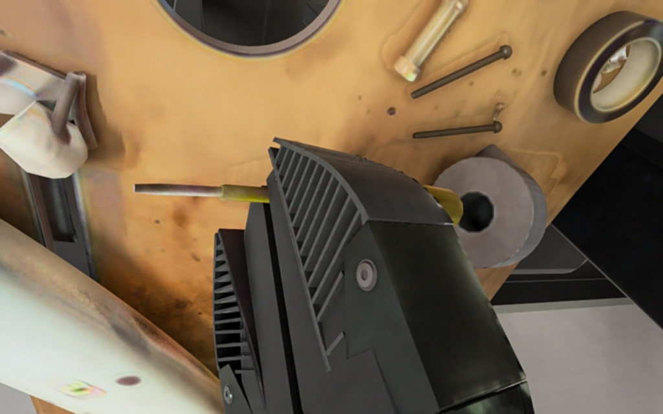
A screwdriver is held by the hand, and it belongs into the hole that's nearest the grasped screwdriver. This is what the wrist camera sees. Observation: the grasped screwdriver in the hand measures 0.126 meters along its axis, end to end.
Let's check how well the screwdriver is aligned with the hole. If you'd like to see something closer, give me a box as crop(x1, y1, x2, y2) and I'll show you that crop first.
crop(400, 140, 560, 300)
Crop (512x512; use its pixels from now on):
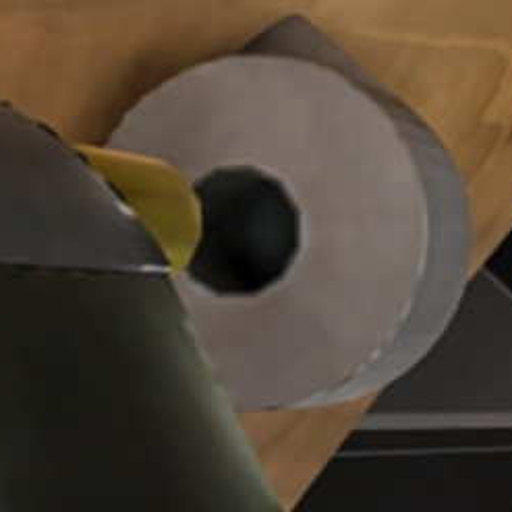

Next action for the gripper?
Tilt the screwdriver's tail end 7° toward the camera, pivoting on its leading end. Move the screwdriver 10.4 mm away from the camera. Then guide it straight in.
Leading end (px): [150, 223]
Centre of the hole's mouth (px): [234, 231]
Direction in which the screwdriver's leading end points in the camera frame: [0.79, 0.05, 0.61]
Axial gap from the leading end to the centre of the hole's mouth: 46.9 mm
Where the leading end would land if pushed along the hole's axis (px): [294, 240]
